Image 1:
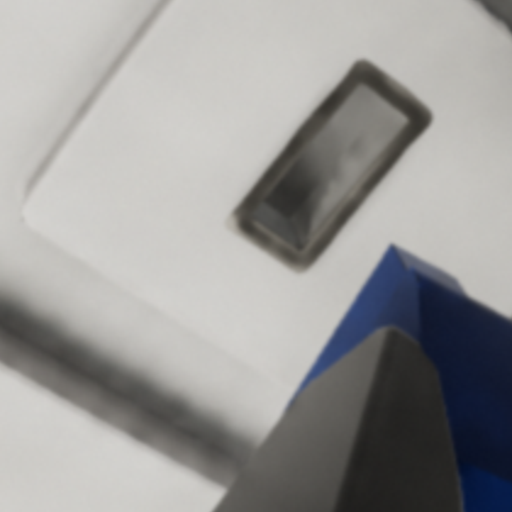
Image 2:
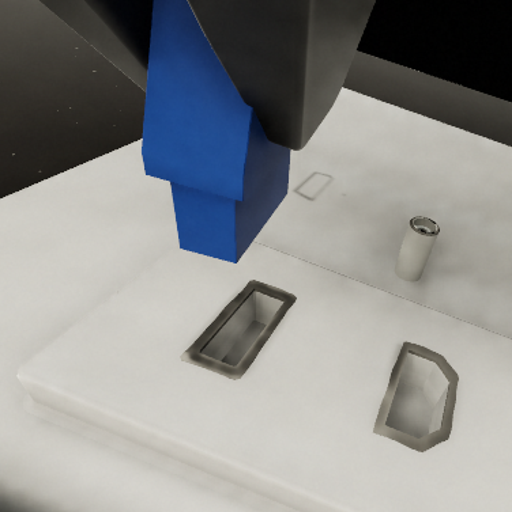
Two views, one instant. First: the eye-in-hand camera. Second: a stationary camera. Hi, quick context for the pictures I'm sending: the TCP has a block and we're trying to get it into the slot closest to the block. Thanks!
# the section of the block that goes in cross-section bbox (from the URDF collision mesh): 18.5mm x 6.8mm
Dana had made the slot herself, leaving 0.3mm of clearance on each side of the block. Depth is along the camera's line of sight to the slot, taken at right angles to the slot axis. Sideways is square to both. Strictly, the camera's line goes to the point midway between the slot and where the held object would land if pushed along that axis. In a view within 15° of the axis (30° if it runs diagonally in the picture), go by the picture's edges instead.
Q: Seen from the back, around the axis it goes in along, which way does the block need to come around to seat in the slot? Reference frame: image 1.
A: Clockwise
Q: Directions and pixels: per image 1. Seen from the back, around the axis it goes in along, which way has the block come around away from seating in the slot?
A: Counterclockwise
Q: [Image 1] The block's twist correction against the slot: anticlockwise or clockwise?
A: The twist correction is clockwise.
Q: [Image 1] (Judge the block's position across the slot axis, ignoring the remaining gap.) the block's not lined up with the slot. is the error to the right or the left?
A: to the left
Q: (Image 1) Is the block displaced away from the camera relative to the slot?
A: Yes
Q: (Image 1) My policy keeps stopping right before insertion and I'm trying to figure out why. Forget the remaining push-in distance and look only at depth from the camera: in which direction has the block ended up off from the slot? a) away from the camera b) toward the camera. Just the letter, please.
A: a
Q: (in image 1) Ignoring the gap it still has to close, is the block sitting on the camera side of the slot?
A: No
